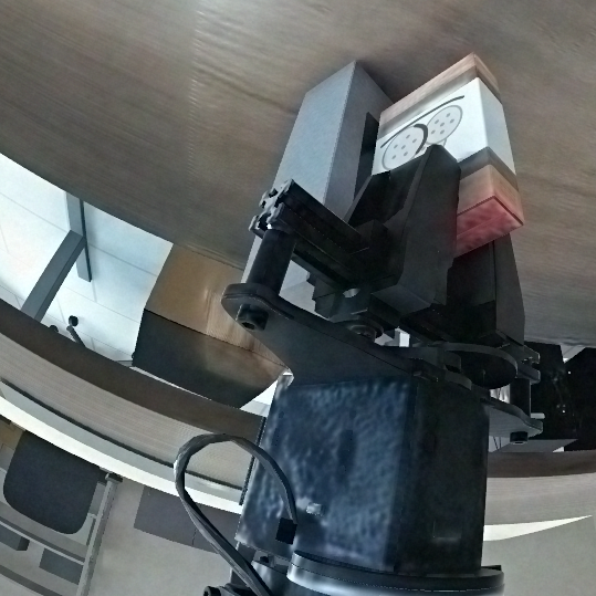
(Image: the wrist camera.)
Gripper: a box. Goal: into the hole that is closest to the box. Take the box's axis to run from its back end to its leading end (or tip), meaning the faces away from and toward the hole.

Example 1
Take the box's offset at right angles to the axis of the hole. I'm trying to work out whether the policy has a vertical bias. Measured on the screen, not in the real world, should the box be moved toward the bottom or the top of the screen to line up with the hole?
Top
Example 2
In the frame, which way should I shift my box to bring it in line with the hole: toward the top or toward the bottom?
top
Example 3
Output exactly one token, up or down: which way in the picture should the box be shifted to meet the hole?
up
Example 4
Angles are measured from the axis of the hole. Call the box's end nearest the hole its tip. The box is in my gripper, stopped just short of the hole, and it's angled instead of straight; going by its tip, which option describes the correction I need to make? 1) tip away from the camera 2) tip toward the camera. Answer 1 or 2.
2
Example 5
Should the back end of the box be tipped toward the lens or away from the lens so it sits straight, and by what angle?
Away from the lens, 4°
